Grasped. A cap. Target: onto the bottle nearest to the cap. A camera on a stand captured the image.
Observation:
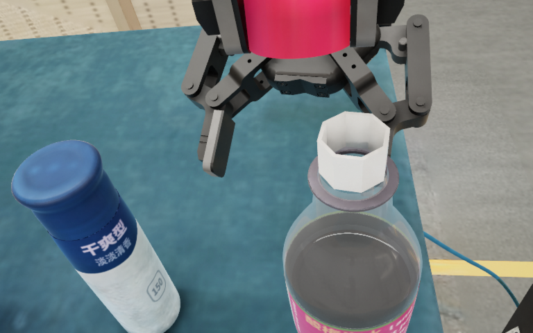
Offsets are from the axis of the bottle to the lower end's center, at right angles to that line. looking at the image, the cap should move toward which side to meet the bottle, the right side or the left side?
the right side
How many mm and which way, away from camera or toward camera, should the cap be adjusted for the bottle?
4 mm toward the camera.
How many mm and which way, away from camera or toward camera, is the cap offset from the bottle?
4 mm away from the camera.
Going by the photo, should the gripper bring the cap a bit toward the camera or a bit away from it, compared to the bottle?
A bit toward the camera, 4 mm.
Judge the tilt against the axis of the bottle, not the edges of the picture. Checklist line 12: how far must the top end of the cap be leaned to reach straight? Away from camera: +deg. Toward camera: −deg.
-15.4°
